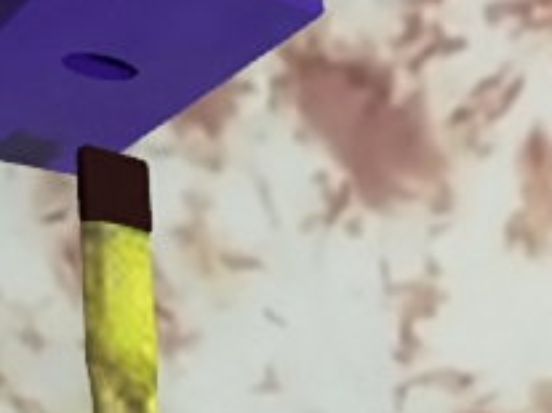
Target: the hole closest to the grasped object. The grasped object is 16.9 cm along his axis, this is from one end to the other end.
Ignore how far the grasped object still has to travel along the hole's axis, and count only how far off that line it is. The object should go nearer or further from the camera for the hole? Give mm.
Further, 1.6 mm.

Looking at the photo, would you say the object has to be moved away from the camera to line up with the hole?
Yes

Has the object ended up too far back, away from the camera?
No

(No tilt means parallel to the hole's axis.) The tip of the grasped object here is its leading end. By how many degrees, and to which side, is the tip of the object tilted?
4° to the right

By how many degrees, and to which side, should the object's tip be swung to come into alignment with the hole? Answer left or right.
4 degrees, left

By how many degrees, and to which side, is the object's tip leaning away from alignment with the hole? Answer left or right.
4 degrees, right
